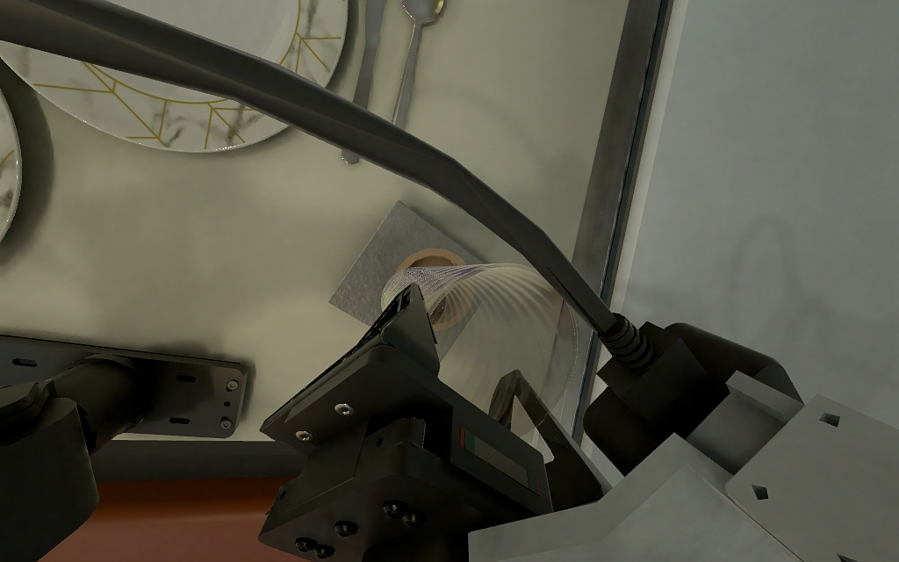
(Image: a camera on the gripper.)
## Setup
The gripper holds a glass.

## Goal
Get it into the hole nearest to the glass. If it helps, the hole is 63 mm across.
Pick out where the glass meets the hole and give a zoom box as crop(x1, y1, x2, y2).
crop(320, 160, 600, 440)
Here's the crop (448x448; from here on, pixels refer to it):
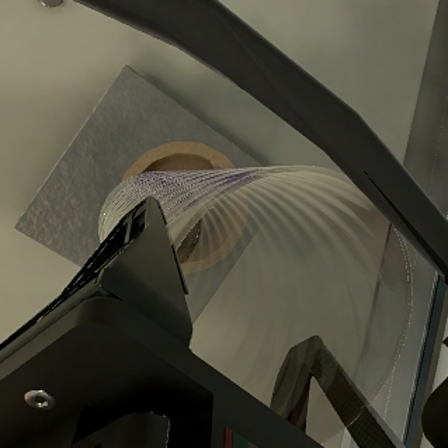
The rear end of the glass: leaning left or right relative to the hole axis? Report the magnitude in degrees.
8 deg right
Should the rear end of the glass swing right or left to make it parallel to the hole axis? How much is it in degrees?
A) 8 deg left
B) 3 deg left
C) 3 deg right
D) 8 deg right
A
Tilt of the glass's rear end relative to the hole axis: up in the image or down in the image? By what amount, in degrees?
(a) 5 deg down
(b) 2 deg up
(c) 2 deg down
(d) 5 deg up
b
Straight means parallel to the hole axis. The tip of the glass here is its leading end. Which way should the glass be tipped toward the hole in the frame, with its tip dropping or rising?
rising
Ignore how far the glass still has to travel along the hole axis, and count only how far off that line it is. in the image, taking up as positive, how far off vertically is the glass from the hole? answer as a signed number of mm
-6.0 mm
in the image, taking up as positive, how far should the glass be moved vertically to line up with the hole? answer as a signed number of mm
+6.0 mm
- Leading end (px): (151, 224)
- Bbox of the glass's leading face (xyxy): [98, 171, 200, 276]
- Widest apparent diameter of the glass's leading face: 107 px
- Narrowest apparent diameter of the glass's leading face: 100 px
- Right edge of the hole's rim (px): (237, 206)
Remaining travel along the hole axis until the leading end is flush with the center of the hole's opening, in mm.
Can't tell exactly from this far: probably 0 to 28 mm. A closer look would settle it.
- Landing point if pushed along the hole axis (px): (149, 221)
